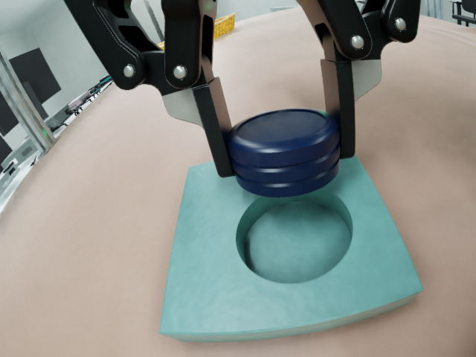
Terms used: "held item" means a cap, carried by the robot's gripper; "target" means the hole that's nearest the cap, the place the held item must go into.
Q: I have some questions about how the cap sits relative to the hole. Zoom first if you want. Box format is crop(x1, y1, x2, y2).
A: crop(140, 50, 400, 310)
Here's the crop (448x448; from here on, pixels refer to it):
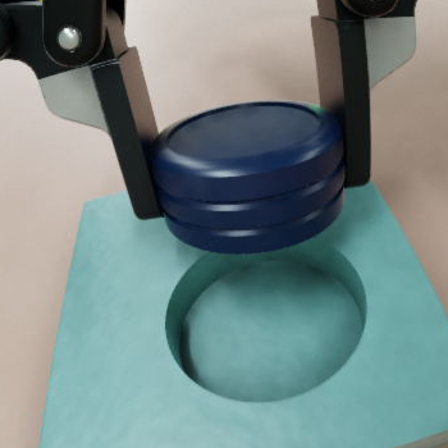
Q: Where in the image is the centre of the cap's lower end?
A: x=253, y=201
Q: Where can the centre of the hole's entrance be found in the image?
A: x=263, y=305
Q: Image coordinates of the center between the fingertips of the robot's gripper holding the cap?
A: x=252, y=192
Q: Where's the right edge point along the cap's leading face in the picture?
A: x=340, y=186
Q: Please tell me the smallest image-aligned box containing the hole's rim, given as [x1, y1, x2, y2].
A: [165, 231, 366, 402]
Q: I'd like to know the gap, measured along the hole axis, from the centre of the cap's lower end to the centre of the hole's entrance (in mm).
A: 10.4 mm
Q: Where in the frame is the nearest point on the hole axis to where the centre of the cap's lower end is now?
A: x=257, y=277
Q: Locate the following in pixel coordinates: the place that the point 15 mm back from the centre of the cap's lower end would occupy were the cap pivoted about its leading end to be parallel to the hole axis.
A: x=242, y=151
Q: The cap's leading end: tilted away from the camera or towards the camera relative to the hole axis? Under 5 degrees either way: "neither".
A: Towards
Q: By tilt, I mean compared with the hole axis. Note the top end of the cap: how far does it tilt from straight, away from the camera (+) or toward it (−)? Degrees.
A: 10.5°
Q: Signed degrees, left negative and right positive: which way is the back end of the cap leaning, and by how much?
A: +4.1°
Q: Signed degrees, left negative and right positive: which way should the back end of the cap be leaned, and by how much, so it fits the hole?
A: -4.1°
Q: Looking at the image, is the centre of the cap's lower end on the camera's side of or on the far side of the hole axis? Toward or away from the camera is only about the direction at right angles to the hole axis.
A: Far side
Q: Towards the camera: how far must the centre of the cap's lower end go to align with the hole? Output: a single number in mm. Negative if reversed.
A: +24.0
